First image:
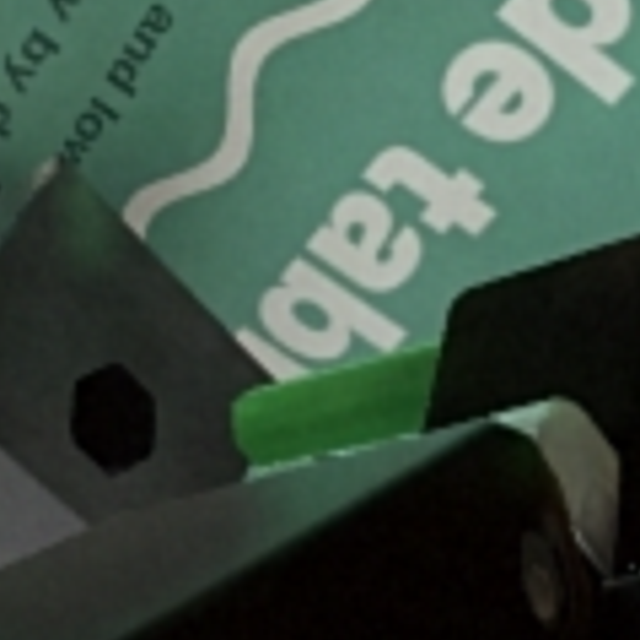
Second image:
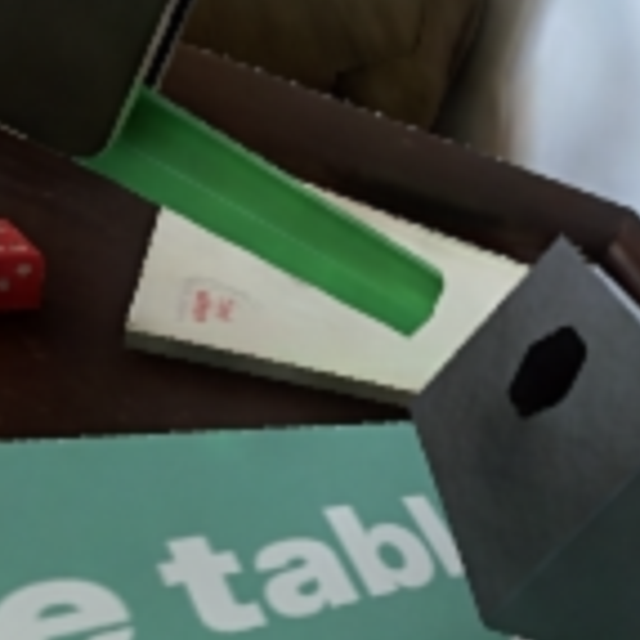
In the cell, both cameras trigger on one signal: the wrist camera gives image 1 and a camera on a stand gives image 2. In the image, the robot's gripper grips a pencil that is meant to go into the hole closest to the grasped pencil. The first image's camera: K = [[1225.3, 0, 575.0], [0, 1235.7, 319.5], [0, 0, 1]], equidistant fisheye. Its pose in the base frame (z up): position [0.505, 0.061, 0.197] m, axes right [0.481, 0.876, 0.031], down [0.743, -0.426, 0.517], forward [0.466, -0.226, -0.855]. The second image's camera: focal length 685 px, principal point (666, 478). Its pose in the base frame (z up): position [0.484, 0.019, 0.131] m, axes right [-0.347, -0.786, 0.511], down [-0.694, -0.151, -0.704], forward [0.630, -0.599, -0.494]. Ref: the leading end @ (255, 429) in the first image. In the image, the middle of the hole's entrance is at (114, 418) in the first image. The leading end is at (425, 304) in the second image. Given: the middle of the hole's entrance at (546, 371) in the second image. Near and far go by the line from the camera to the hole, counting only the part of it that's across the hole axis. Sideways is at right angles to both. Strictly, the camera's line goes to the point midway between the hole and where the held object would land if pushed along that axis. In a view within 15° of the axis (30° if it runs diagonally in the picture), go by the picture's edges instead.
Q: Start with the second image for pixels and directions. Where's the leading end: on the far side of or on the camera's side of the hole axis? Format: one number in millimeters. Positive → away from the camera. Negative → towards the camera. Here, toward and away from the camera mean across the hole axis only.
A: +10.8
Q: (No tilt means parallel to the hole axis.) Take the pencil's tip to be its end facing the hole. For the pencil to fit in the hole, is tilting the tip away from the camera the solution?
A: Yes
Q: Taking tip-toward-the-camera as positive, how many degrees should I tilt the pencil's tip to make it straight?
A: -8 degrees
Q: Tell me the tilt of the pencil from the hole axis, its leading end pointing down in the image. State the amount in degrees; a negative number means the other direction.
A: -5
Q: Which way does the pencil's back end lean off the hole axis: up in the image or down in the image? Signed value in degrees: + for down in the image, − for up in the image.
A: +5
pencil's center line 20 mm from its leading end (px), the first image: (410, 390)
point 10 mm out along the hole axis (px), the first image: (169, 402)
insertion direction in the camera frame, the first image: [-0.83, 0.22, 0.51]
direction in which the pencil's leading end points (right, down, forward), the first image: [-0.90, 0.23, 0.36]
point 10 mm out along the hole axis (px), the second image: (481, 324)
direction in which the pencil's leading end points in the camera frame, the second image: [0.68, 0.36, 0.63]
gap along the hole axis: 11.4 mm
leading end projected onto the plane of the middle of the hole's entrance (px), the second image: (498, 355)
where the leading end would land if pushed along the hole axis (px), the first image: (190, 445)
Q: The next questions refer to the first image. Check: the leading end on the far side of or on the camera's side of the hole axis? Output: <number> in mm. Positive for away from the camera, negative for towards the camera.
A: +9.8
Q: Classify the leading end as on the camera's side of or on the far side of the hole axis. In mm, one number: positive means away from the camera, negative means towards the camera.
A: +9.8
